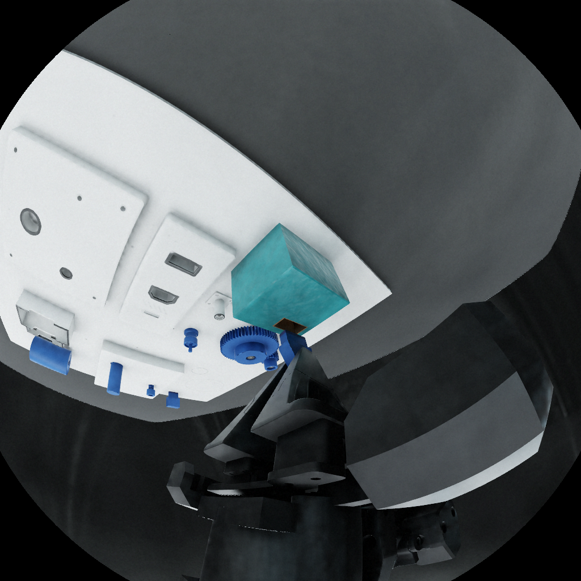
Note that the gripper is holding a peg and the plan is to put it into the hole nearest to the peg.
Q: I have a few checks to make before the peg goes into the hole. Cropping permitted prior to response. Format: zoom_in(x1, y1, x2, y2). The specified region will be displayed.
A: zoom_in(240, 280, 340, 380)
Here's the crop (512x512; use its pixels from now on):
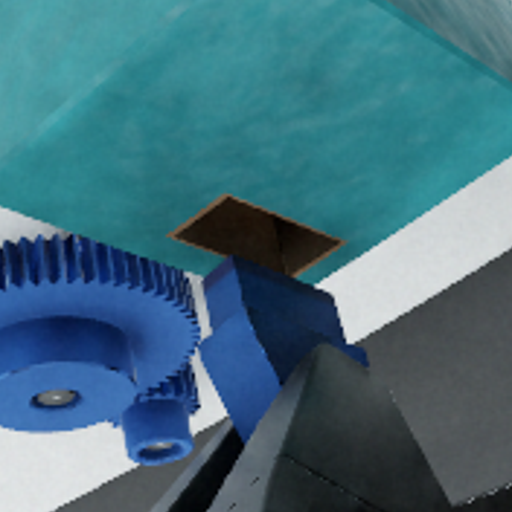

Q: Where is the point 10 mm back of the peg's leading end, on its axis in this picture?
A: (283, 348)

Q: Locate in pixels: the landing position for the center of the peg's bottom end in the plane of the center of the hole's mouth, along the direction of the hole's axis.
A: (260, 253)

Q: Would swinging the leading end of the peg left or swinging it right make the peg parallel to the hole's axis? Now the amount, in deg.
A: 0°

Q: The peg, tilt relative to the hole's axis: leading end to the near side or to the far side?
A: Far side

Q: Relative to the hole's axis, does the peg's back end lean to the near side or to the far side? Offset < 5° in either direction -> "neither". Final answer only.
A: Near side

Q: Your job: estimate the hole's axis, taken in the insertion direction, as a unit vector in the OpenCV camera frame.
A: [-0.20, -0.74, 0.64]

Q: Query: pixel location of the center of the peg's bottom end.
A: (268, 287)

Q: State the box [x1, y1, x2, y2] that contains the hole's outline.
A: [173, 196, 341, 277]

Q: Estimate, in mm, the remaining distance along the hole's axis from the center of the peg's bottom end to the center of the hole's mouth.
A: 5.5 mm

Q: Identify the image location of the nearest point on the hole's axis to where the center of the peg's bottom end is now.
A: (268, 274)

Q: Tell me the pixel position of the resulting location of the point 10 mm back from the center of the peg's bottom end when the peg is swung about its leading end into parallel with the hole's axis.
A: (284, 353)

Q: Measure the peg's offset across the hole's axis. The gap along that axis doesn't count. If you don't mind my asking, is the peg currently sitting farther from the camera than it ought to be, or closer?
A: farther

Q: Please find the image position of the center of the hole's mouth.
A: (259, 239)

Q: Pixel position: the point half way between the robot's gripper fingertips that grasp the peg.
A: (310, 384)

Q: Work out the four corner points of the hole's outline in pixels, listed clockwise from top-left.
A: (173, 236), (228, 196), (341, 241), (287, 277)
